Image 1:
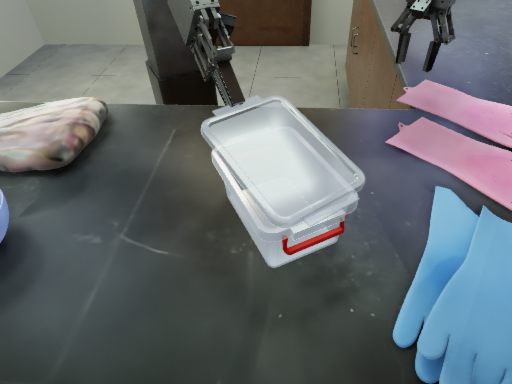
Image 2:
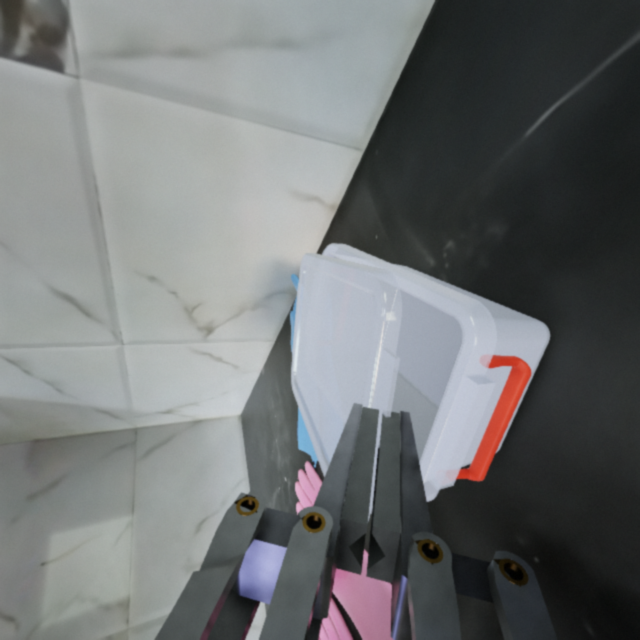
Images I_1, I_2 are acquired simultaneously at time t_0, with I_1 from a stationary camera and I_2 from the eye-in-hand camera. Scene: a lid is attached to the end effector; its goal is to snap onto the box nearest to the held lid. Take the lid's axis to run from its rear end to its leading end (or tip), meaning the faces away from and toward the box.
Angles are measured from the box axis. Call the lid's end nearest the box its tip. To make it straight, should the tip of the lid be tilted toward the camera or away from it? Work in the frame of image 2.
The tip should be tilted 10.4° away from the camera.
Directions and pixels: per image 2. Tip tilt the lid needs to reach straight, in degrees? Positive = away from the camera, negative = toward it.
+10.4°
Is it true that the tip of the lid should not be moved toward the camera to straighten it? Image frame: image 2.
Yes
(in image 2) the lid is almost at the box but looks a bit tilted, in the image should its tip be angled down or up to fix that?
its tip should be angled up.
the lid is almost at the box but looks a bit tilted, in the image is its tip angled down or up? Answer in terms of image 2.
its tip is angled down.
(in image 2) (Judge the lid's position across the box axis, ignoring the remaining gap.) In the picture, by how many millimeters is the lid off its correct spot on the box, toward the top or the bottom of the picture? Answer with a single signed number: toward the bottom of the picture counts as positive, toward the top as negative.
+2.2 mm
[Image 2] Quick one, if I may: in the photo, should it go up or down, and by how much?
Up, 2.2 mm
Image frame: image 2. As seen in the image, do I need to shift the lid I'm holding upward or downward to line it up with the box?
upward
